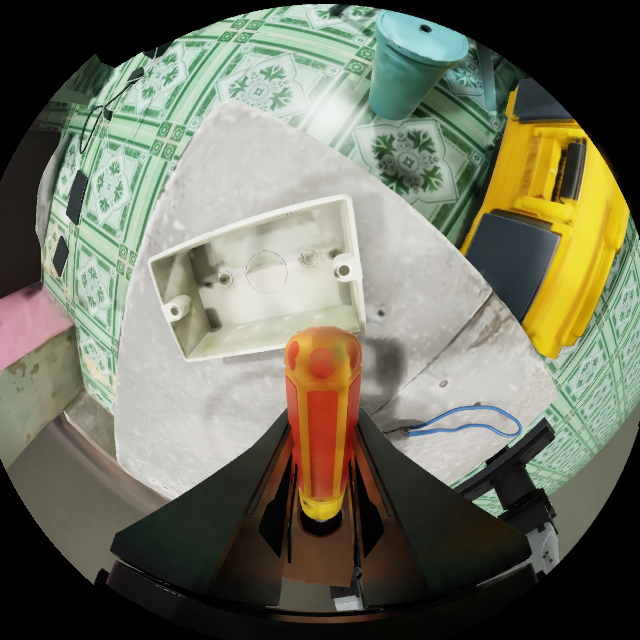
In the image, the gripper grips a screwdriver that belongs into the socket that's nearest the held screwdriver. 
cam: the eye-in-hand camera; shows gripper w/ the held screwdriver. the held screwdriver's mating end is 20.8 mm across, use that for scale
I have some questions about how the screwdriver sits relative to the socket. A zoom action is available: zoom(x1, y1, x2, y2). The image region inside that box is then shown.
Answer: zoom(200, 350, 440, 590)
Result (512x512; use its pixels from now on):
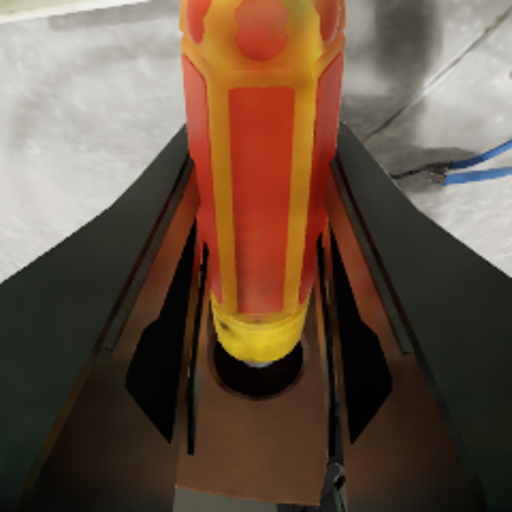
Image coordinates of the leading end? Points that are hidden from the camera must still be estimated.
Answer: (259, 352)
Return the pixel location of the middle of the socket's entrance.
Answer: (257, 354)
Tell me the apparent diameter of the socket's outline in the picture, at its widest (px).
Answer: 102
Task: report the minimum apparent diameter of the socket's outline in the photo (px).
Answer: 92
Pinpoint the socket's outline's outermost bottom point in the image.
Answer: (257, 401)
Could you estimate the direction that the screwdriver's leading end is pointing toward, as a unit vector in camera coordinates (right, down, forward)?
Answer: [0.00, 0.96, 0.29]
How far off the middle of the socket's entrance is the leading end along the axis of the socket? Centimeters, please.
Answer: Can't tell exactly when looking along the axis: probably 0 to 1.1 cm. A look from the side would help.
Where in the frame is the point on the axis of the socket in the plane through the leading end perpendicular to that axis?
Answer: (257, 354)
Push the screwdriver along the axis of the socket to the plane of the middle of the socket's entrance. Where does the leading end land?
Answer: (259, 352)
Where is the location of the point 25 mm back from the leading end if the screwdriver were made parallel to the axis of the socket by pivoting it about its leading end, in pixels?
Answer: (257, 349)
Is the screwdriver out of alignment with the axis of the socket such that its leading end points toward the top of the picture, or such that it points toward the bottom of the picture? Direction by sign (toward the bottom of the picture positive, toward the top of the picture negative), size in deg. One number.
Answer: 25
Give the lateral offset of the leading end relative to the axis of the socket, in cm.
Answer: 0.1
